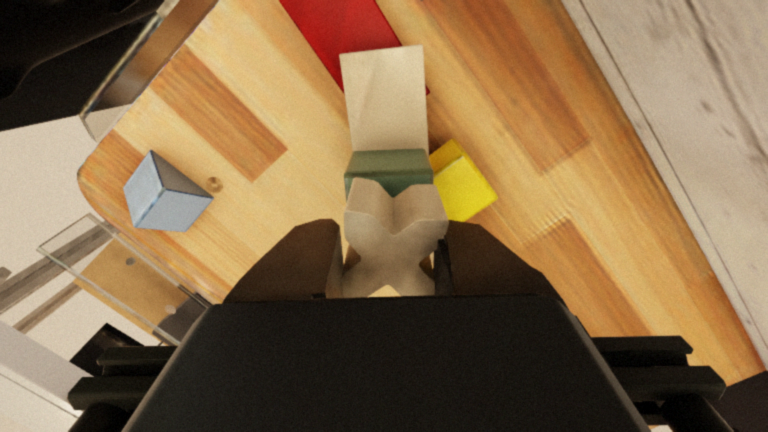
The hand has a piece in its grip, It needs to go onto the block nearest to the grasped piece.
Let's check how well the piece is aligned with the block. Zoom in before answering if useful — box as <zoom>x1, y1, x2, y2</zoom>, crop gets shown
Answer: <zoom>270, 140, 480, 350</zoom>
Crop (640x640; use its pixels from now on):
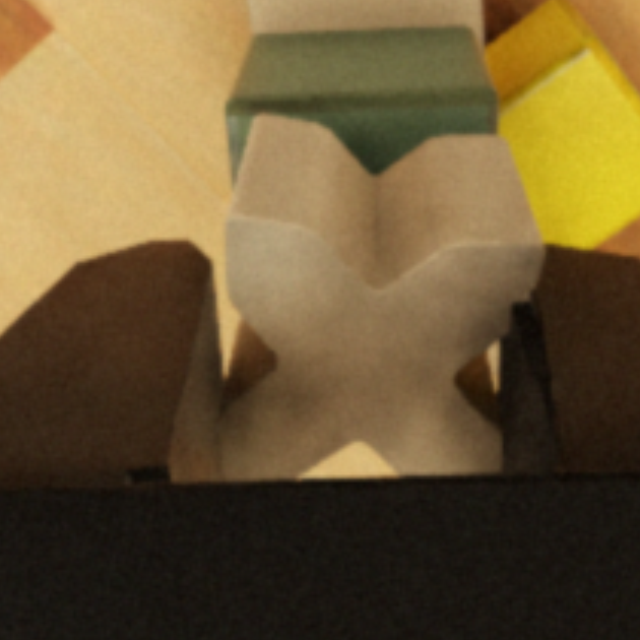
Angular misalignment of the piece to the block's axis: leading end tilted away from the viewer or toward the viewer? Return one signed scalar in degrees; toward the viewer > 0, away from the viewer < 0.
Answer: 0
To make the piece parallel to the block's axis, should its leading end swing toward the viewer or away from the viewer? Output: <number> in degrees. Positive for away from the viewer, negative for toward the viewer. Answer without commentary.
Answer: 0
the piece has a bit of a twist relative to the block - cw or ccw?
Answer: cw
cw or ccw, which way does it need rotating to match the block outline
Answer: ccw
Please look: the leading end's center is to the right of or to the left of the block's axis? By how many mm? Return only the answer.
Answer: 0 mm
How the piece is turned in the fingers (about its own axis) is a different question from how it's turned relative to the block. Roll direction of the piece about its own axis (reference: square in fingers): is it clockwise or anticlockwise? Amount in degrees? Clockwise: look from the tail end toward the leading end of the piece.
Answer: Clockwise, 8°
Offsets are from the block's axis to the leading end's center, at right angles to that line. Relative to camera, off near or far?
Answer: Near
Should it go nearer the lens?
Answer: No
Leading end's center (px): (367, 240)
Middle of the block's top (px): (366, 227)
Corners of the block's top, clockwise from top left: (221, 101), (501, 90), (496, 341), (245, 349)
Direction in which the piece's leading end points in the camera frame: [0.01, -0.42, 0.91]
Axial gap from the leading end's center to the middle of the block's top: 10 mm
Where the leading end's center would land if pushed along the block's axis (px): (366, 201)
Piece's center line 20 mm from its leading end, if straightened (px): (370, 342)
